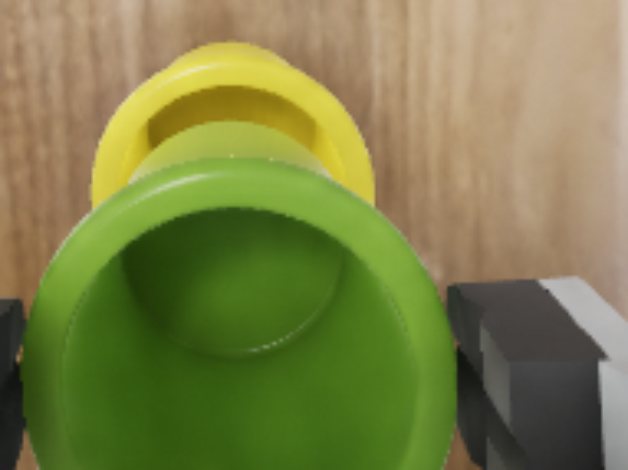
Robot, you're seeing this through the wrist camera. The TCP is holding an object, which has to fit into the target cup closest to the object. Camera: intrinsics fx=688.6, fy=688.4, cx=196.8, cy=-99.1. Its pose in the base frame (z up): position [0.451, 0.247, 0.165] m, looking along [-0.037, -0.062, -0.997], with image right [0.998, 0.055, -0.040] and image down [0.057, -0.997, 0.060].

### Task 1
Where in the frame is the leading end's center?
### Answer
(231, 237)
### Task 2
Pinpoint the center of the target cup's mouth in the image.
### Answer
(232, 199)
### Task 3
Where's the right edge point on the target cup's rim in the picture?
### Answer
(349, 199)
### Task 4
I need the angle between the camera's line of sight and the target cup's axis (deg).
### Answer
26.9
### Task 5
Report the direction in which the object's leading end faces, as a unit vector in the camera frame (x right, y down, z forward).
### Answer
[0.03, 0.01, 1.00]
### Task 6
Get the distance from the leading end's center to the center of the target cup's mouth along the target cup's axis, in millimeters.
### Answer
17
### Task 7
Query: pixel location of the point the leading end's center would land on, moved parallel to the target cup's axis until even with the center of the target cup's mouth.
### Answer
(230, 188)
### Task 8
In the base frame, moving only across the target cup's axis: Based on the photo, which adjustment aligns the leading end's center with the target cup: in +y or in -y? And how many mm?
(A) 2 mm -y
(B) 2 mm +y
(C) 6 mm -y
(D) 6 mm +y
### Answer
A
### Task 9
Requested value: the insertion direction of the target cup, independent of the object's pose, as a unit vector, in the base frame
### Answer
[0.00, 0.00, -1.00]
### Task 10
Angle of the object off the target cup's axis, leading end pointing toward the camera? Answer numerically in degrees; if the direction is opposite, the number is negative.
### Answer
-4.0
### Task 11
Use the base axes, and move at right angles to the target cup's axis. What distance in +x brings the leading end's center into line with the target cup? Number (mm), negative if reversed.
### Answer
0
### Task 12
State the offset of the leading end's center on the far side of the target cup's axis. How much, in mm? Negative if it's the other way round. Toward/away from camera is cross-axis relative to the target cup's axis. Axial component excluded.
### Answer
-2
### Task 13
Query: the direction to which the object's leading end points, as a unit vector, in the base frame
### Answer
[0.00, -0.07, -1.00]
